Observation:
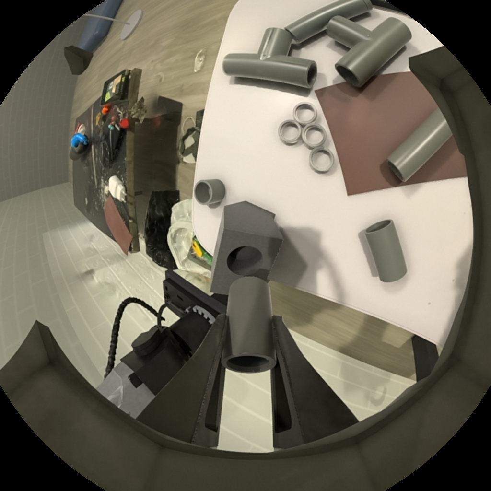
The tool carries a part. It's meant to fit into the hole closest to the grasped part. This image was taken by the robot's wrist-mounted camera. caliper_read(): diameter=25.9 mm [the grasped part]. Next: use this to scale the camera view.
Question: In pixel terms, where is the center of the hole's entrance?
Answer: (245, 261)

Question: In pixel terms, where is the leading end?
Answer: (249, 291)

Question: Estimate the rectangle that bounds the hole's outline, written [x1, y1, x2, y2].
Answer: [226, 245, 263, 275]

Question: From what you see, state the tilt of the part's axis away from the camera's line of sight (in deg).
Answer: 46

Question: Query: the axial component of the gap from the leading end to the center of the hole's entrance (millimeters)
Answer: 29.3

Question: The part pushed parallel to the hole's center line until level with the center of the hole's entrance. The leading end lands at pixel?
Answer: (245, 263)

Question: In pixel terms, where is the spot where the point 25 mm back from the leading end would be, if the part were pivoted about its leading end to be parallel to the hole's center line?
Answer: (254, 322)

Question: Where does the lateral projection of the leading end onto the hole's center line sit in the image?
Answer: (249, 289)

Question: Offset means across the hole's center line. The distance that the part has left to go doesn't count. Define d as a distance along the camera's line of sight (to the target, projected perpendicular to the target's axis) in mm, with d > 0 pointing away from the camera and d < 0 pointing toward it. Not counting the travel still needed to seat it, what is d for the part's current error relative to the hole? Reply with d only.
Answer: 1.8

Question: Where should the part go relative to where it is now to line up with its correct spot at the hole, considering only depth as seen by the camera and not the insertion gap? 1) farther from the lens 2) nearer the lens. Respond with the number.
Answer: 2

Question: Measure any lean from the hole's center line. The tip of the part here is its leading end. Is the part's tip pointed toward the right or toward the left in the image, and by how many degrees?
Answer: Toward the right, 7°

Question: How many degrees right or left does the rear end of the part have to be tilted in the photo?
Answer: 7° right.
